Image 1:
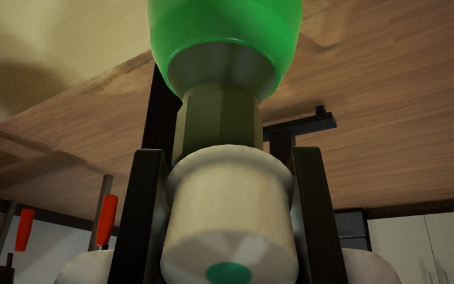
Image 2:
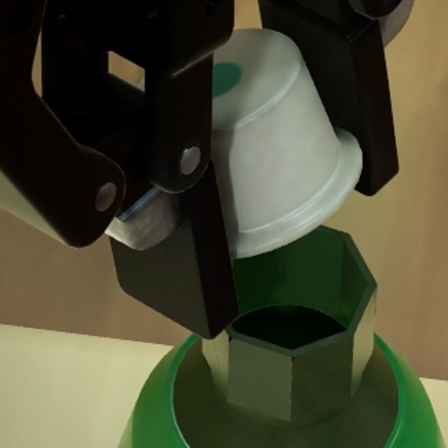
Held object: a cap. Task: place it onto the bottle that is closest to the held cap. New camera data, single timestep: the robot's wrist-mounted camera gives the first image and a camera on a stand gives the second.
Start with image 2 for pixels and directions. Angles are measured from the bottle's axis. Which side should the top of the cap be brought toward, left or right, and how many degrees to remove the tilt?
Right, 21.0°
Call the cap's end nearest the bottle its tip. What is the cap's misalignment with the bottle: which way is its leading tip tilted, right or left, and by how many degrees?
Right, 21.0 degrees
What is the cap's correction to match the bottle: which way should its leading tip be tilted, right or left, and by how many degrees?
Left, 21.0 degrees
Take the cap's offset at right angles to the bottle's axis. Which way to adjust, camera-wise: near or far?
Near.
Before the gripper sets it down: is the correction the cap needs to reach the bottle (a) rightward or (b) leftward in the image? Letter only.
a
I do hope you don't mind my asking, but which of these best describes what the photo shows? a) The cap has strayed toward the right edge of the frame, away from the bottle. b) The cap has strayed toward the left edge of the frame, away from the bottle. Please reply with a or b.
b
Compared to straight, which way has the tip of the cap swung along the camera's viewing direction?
Toward the camera
